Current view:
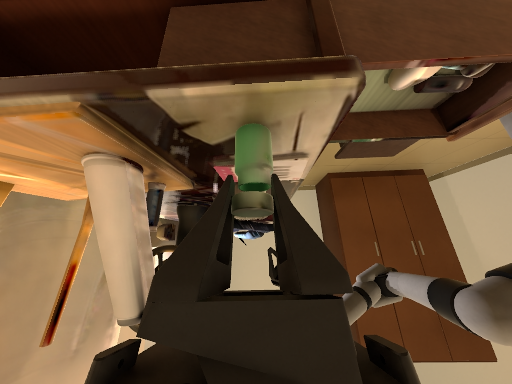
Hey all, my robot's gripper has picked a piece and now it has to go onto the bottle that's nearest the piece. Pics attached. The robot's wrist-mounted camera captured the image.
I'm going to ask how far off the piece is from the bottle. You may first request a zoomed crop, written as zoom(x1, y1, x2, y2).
zoom(210, 140, 310, 240)
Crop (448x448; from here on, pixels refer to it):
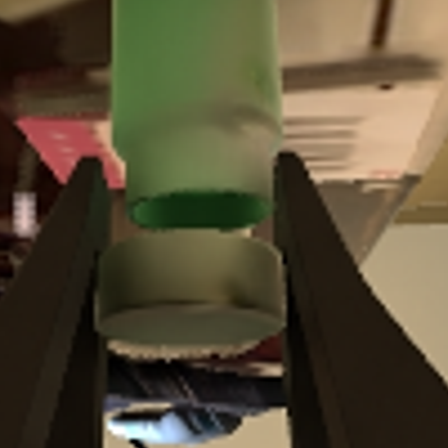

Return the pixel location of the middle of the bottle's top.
(199, 214)

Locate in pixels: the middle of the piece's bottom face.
(190, 262)

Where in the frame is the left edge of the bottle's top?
(124, 216)

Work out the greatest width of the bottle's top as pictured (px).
150 px

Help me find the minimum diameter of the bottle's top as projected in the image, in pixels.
48 px

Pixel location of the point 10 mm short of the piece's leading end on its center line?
(191, 322)

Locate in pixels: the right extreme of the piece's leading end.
(282, 261)

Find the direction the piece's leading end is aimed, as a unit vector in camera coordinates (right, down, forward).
[-0.01, -0.93, 0.37]

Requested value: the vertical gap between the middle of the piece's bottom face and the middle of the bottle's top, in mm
8.6 mm

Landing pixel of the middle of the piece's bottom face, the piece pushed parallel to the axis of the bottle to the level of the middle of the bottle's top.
(189, 212)

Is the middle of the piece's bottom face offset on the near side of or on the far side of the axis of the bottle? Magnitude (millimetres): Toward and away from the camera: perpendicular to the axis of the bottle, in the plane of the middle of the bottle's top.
Hard to tell from this view: somewhere between 5.0 mm to the near side and 5.0 mm to the far side. A closer look or another angle would help.

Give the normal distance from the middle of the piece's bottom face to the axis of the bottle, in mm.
2.2 mm
